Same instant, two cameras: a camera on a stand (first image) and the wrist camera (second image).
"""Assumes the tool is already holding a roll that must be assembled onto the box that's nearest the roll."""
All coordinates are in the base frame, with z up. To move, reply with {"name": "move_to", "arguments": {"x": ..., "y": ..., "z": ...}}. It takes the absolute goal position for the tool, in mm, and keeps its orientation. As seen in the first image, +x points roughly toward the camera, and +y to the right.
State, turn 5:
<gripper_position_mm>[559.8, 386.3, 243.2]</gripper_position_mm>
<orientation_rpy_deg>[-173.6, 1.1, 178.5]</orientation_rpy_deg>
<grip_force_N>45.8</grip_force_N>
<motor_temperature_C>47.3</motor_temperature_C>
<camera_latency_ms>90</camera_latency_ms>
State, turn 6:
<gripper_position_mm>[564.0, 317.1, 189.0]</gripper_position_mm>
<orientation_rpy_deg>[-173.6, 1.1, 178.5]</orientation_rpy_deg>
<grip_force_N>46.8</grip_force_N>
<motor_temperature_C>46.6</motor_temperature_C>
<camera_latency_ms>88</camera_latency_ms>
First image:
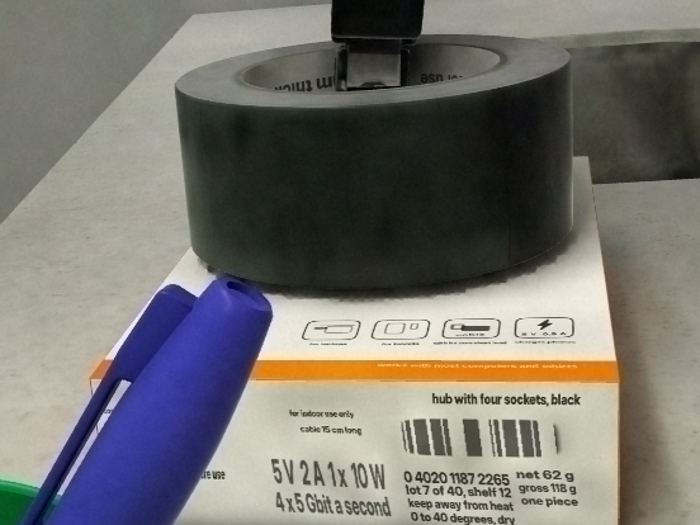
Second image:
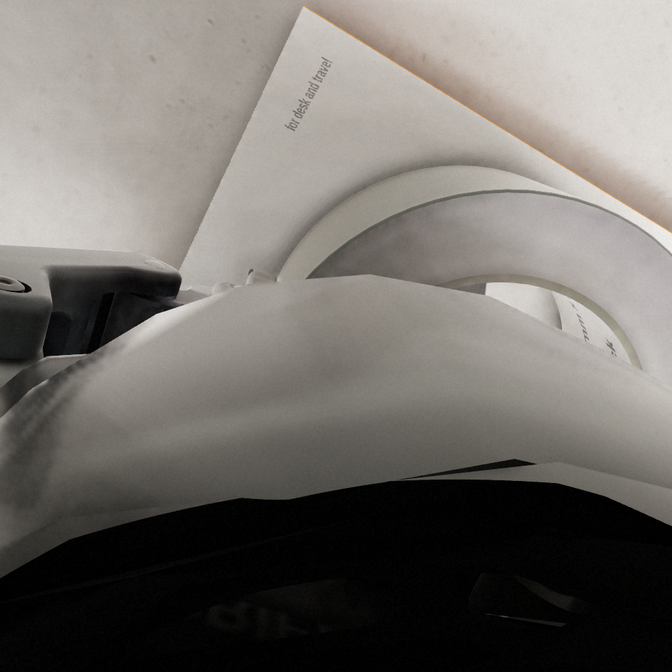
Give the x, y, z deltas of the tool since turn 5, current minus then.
[4.2, -69.2, -54.2]

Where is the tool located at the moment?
[564.0, 317.1, 189.0]

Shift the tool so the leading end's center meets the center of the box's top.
{"name": "move_to", "arguments": {"x": 574.8, "y": 318.8, "z": 185.9}}

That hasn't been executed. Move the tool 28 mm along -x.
{"name": "move_to", "arguments": {"x": 536.0, "y": 317.1, "z": 189.0}}
